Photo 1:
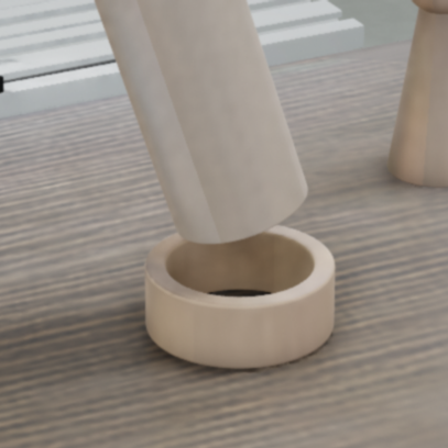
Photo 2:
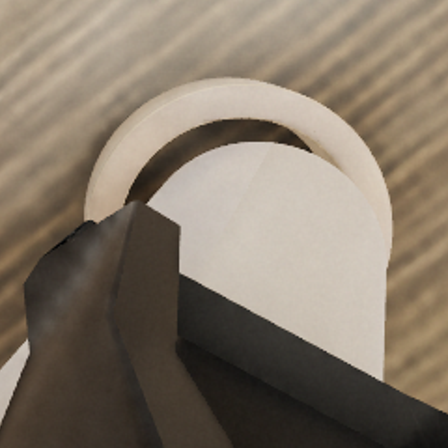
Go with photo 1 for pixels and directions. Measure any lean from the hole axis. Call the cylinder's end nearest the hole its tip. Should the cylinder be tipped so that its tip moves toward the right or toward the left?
Its tip should move toward the left.
